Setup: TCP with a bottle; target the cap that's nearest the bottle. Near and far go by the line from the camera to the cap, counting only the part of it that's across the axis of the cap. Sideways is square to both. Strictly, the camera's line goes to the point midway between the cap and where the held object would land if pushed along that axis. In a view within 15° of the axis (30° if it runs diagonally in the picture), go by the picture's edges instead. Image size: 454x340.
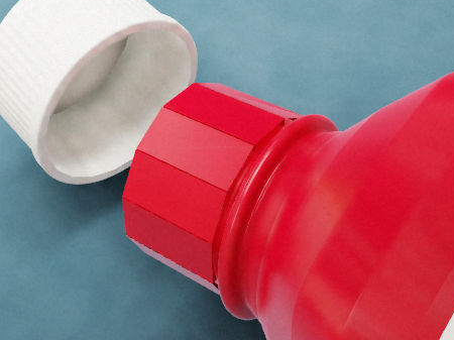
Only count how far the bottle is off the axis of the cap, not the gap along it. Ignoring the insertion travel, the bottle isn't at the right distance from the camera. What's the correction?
Bring it closer to the camera.
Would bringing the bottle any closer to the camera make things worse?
No
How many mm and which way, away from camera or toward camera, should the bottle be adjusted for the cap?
1.5 mm toward the camera.
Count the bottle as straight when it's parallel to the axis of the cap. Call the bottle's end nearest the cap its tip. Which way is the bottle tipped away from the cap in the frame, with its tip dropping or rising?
dropping
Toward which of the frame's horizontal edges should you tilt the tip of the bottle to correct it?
Toward the top edge
